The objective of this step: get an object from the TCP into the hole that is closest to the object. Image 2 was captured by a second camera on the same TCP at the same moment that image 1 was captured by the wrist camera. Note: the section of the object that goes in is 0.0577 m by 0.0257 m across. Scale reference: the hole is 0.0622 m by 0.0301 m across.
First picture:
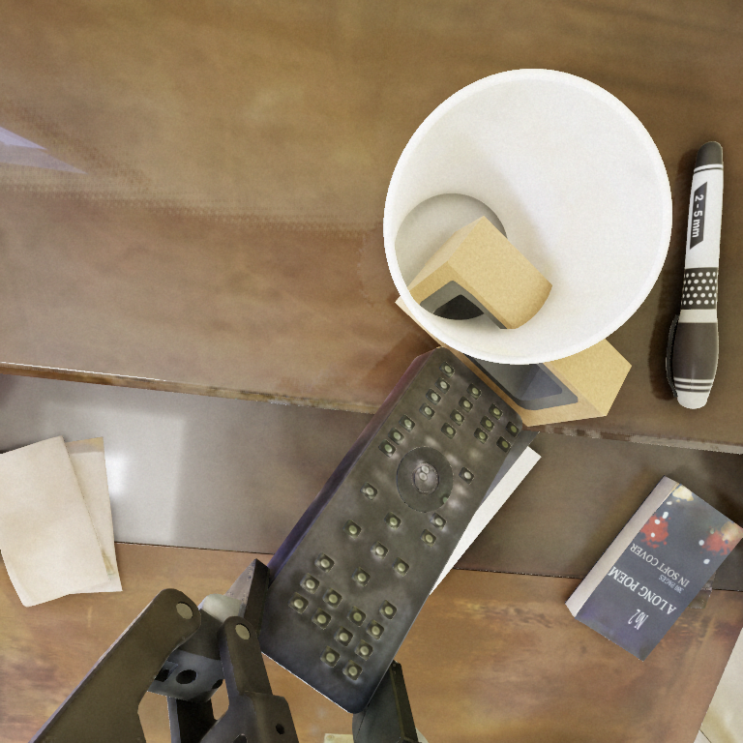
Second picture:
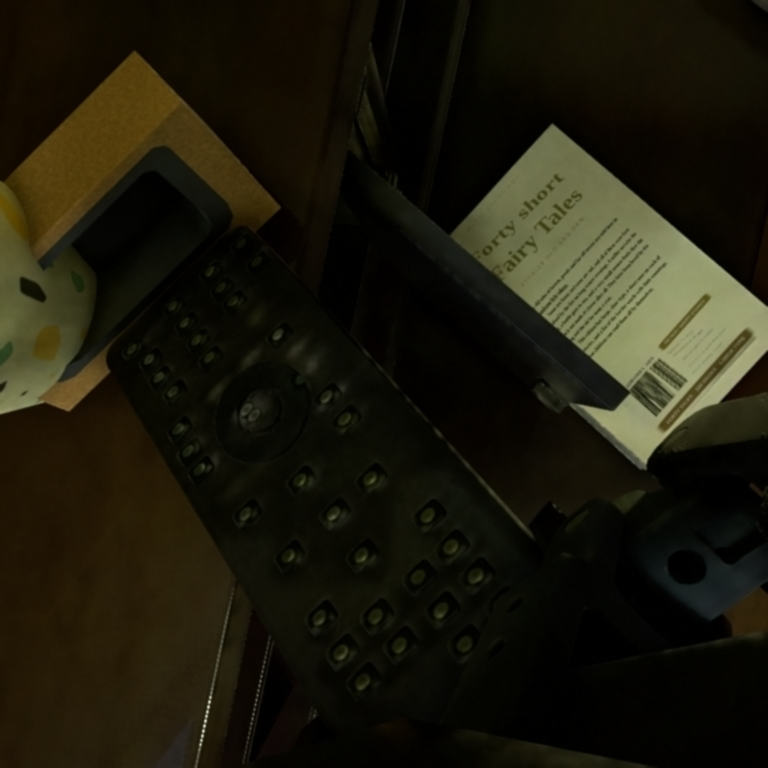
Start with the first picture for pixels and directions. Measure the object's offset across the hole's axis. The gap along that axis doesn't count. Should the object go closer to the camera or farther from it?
Closer

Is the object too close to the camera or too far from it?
Too far

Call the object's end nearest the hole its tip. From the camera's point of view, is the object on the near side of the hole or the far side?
The far side.
